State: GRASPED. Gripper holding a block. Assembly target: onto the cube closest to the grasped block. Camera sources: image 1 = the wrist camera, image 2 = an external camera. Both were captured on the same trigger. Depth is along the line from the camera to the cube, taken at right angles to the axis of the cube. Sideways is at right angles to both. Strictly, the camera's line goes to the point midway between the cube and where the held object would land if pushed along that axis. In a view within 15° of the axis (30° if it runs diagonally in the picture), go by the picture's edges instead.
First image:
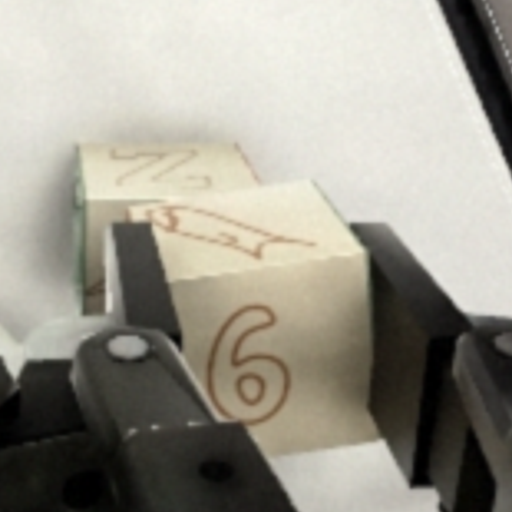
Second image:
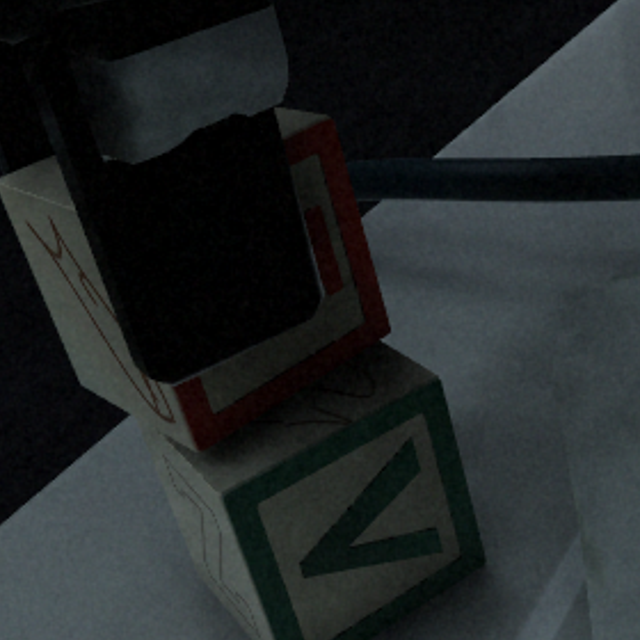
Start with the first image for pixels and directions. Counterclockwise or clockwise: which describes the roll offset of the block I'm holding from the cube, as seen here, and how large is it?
Counterclockwise, 9°.
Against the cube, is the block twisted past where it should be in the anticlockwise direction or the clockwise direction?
anticlockwise
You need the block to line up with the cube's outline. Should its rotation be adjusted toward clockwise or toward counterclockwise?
It should be adjusted toward clockwise.
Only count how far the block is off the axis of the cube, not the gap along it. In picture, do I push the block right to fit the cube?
No
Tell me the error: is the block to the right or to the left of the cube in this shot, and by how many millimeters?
To the right, 9 millimeters
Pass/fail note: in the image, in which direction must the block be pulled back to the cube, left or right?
Left
